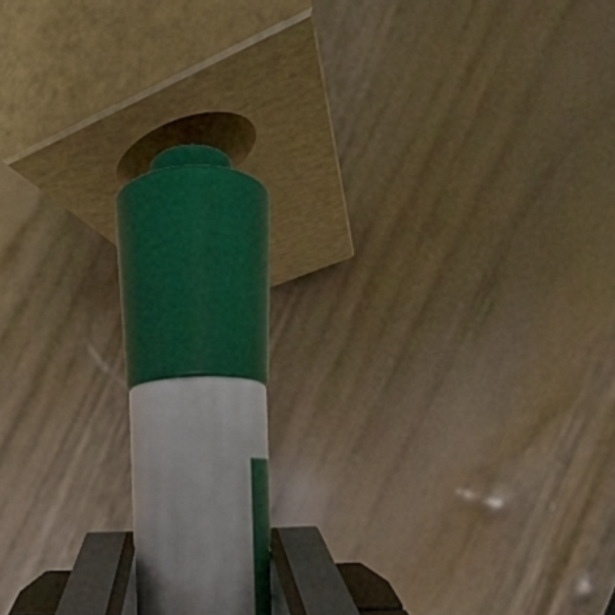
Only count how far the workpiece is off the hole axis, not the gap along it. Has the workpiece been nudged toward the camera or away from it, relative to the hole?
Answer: Toward it

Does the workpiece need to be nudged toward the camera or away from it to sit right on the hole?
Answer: Away from it

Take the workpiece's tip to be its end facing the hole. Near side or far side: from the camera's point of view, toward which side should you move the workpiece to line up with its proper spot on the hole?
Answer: Far side

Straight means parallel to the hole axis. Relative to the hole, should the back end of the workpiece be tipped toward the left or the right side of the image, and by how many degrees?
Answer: Toward the right side, 14.0 degrees
